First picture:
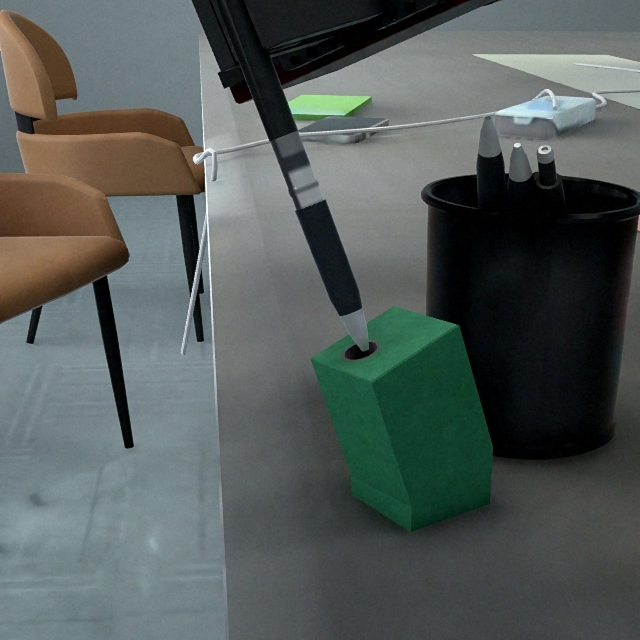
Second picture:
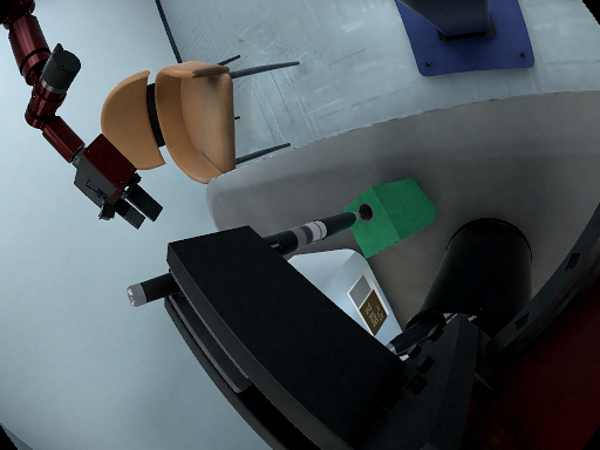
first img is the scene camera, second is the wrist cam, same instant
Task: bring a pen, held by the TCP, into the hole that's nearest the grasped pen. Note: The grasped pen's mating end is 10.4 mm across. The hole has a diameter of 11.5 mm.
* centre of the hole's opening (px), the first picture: [360, 350]
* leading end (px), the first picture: [365, 350]
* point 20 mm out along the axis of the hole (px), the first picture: [344, 299]
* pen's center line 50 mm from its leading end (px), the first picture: [312, 210]
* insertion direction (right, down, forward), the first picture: [0.29, 0.86, 0.42]
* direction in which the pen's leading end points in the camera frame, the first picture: [0.36, 0.92, 0.13]
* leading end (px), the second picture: [358, 215]
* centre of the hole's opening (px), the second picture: [365, 212]
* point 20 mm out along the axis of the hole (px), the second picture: [345, 218]
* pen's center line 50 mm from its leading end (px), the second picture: [320, 229]
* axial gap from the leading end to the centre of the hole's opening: 2.0 mm
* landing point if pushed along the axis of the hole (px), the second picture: [360, 214]
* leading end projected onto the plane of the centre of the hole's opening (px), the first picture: [367, 355]

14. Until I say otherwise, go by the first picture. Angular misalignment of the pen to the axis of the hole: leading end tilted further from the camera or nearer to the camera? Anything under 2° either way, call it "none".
nearer

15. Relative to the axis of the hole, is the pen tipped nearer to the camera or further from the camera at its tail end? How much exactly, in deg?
further, 17°

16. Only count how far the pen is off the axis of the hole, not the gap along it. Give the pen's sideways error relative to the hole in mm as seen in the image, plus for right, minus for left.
+1.6 mm

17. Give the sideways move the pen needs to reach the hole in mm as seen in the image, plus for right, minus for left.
-1.6 mm

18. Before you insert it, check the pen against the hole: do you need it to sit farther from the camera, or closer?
Farther

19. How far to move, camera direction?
4.6 mm away from the camera.

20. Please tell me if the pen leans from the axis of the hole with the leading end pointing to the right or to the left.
right

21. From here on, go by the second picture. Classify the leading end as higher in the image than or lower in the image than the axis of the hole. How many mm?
lower, 0.4 mm
